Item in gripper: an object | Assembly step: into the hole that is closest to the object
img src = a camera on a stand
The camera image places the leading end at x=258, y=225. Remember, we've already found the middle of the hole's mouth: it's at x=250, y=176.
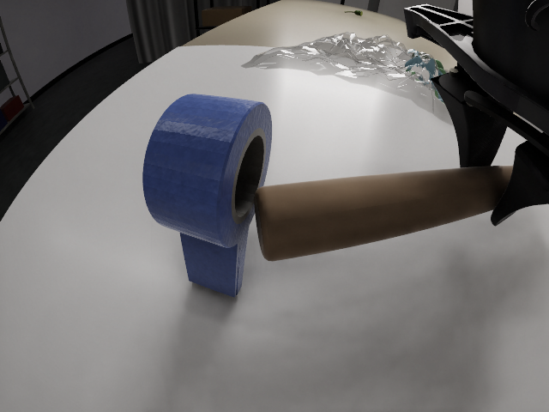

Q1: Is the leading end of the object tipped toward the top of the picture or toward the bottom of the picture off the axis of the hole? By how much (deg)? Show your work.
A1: Leading end at x=258, y=225
50 mm back along its center line: x=383, y=206
If it were straight, that would be at x=396, y=260
The difference has a component of 50.0 px toward the top of the picture
At about 2.69 px/mm, that's 50.0 / 2.69 = 18.6 mm
Its rear end leans asin(18.6 / 50) = 22° that way, so its leading end points toward the bottom of the picture
So: 22° down

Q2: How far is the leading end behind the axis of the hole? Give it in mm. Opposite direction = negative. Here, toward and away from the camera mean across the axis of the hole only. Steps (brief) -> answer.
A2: Leading end at x=258, y=225, hole at x=250, y=176
Gap along the axis ≈ 5.3 mm
Pushed straight in, it lands at x=243, y=221
Its miss has a component of 4.3 px away from the viewer
Scale that way ≈ 0.75 px/mm
Offset = 4.3 / 0.75 = 5.7 mm
So: 5.7

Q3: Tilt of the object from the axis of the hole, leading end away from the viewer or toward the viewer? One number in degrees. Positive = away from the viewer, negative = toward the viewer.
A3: -17
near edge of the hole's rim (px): x=239, y=168
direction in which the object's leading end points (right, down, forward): [-0.98, 0.13, -0.15]
